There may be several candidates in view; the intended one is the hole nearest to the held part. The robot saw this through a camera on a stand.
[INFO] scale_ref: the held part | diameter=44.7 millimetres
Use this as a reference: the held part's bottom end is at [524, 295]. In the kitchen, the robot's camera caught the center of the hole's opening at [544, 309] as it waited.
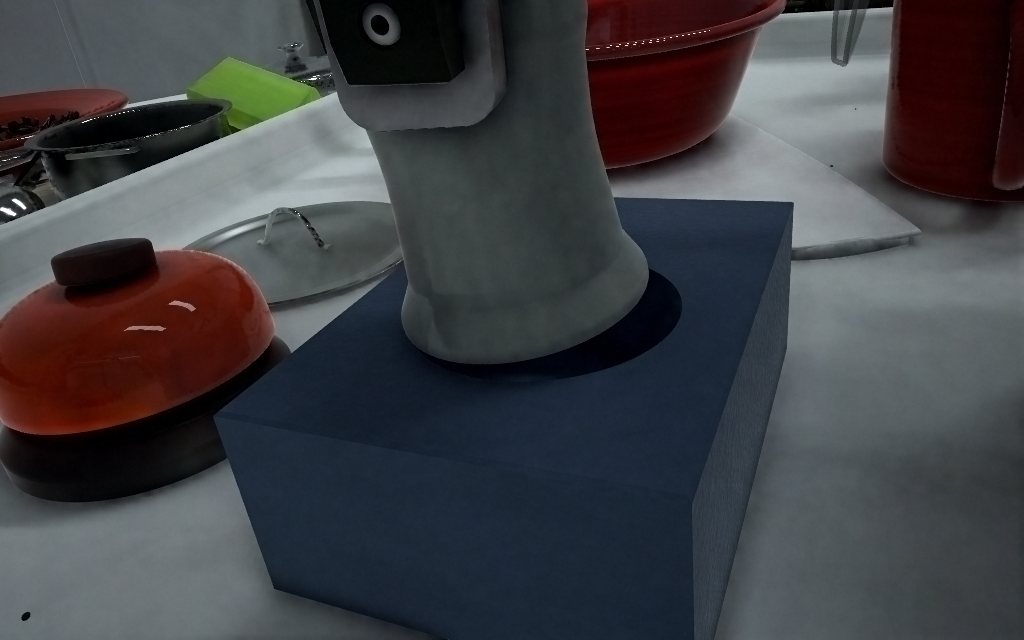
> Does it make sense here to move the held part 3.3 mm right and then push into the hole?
Not yet. Tilt the held part's back end 6.0° right and 2.2° to the far side, pivoting on its bottom. Then make that move, and guide it straight in.

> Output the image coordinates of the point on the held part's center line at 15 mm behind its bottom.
[506, 219]

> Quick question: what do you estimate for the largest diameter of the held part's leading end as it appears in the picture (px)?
251

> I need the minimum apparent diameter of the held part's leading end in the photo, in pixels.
116

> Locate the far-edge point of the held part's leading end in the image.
[519, 244]

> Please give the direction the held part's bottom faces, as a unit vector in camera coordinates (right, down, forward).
[0.22, 0.85, 0.48]

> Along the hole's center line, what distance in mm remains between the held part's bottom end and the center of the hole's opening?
4.0 mm

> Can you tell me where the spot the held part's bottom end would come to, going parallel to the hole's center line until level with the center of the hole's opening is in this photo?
[527, 314]

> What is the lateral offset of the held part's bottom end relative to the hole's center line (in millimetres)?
3.6
